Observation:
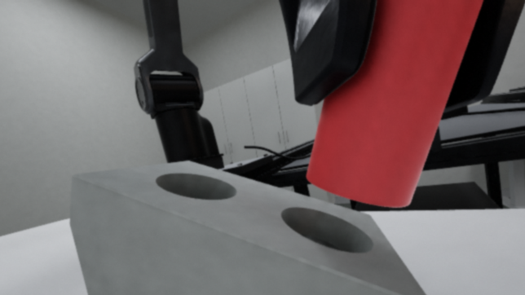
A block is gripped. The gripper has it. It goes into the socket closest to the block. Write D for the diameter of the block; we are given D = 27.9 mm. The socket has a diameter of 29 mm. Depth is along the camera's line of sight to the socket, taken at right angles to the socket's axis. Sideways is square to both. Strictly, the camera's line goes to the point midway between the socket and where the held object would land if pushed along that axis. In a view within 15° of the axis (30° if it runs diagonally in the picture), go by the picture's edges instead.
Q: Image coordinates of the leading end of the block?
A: (353, 188)
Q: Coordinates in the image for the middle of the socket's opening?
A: (325, 225)
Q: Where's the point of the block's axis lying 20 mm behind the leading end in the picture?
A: (373, 118)
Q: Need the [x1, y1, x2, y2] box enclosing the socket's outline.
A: [281, 207, 373, 252]
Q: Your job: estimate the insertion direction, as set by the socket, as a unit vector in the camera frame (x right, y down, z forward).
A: [-0.23, 0.95, 0.21]
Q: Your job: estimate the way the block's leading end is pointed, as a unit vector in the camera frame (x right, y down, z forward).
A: [-0.17, 0.96, 0.24]
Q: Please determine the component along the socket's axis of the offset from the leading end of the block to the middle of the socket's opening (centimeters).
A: 1.4
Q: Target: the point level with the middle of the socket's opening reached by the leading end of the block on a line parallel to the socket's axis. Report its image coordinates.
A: (338, 233)
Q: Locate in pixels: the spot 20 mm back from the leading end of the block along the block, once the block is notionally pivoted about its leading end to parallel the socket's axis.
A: (376, 119)
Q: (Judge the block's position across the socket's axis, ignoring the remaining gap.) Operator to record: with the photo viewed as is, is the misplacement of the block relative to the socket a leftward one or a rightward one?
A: Rightward
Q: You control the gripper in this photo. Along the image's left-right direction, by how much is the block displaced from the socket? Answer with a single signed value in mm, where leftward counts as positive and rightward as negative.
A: -4 mm
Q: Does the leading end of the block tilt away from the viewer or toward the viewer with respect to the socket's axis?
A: Away
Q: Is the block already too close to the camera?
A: Yes
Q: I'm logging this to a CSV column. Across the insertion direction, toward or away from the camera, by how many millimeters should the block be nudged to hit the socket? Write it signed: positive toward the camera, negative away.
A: -2
